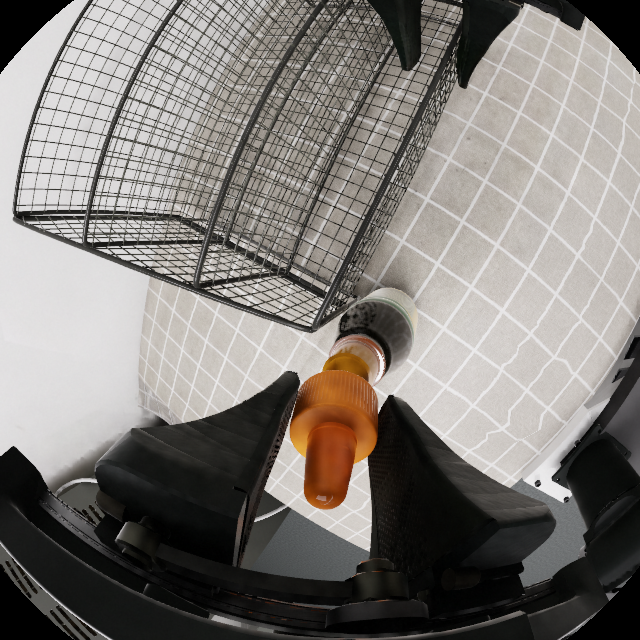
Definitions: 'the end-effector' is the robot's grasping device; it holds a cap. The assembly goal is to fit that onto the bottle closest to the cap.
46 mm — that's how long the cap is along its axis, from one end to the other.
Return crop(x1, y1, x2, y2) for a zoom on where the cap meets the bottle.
crop(270, 280, 520, 530)
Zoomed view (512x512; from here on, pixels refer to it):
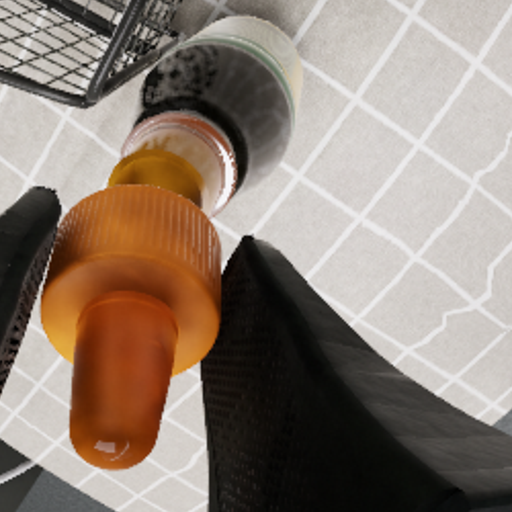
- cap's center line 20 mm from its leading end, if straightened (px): (98, 314)
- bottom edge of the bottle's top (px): (154, 247)
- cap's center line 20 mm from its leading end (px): (127, 327)
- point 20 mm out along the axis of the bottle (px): (128, 239)
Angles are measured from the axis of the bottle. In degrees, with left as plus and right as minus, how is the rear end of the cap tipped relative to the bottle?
-14°
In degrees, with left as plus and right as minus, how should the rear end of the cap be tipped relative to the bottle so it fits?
+14°
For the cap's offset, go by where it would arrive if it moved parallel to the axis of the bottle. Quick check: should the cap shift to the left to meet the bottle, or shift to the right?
It should shift to the left.
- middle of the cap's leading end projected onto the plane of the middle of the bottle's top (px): (173, 200)
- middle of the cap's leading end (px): (137, 255)
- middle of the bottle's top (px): (156, 200)
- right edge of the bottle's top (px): (210, 207)
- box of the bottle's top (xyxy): [106, 149, 208, 247]
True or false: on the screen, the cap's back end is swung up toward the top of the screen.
False
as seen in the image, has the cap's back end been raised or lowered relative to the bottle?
it's been lowered.
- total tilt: 15 degrees
